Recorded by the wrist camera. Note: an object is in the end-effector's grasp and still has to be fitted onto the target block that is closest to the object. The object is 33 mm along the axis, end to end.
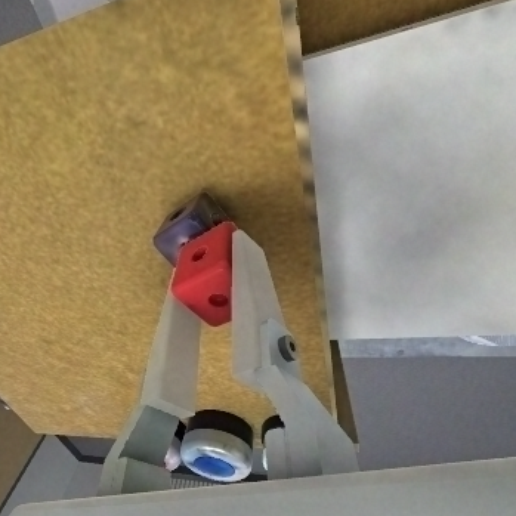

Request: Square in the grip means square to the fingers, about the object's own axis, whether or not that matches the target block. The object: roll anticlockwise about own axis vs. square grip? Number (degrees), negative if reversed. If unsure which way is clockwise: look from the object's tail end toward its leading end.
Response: -2
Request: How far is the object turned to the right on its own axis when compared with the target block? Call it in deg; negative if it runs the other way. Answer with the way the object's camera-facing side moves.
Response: 1
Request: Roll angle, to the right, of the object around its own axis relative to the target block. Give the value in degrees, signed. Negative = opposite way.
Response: 1
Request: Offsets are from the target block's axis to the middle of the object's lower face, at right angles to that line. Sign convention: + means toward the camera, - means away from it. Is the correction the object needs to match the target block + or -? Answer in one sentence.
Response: The correction is -.
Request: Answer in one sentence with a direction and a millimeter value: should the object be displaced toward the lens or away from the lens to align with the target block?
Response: It should be displaced 10.4 mm away from the lens.
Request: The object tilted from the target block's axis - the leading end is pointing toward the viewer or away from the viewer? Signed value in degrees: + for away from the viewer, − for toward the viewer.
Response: -5
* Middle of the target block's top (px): (189, 251)
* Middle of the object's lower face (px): (223, 252)
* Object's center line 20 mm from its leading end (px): (220, 279)
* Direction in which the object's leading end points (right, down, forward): [0.11, -0.66, 0.75]
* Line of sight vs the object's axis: 41 deg
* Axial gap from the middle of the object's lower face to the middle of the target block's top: 4.7 mm
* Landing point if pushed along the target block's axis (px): (224, 247)
